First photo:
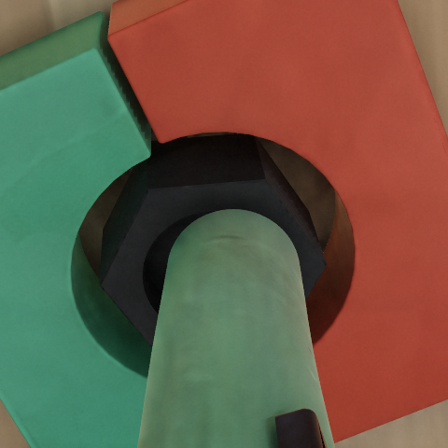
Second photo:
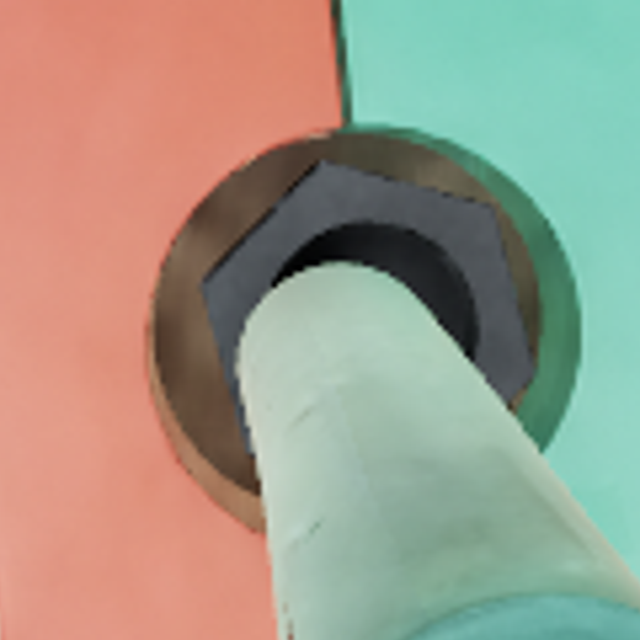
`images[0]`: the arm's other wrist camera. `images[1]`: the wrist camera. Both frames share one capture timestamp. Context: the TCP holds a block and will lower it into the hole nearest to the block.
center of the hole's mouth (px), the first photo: [213, 275]
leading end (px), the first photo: [233, 270]
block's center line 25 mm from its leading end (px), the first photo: [233, 305]
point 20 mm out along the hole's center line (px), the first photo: [218, 310]
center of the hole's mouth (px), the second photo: [371, 330]
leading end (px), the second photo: [339, 362]
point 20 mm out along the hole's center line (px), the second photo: [382, 338]
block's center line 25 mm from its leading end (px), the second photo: [355, 398]
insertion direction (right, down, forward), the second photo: [0.02, -0.11, 0.99]
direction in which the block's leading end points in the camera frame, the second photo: [-0.01, -0.26, 0.97]
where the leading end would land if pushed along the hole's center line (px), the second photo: [334, 357]
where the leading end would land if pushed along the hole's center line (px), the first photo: [230, 253]
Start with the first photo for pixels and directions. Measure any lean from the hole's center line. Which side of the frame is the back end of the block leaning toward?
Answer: Left
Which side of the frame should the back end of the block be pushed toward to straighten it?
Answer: Right
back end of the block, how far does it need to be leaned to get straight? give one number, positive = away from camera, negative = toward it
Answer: +8°
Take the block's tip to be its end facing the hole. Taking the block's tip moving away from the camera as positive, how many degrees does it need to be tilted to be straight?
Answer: -8°
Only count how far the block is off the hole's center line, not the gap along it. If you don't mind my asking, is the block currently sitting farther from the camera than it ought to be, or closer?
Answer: closer
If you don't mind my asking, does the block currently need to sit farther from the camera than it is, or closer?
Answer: farther
